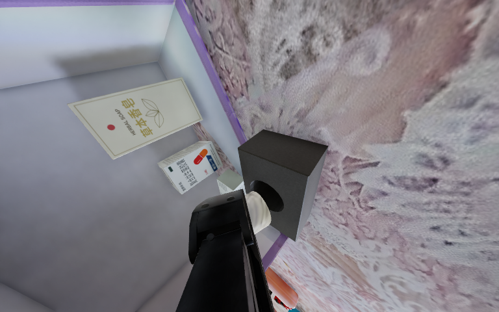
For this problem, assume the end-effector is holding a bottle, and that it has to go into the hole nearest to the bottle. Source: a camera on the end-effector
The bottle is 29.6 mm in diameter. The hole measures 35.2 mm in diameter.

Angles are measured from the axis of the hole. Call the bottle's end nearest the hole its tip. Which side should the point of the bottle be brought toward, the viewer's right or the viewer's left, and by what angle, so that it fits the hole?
The viewer's left, 20°
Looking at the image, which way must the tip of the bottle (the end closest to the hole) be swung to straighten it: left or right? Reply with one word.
left
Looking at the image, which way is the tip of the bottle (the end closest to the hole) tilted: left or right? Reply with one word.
right
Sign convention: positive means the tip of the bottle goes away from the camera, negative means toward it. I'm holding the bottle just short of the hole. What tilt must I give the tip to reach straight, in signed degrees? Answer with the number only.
6
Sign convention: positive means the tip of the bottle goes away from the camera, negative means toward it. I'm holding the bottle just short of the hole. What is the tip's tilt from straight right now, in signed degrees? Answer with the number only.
-6
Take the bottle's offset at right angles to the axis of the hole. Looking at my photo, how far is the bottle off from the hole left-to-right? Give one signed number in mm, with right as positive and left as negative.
+2.7 mm
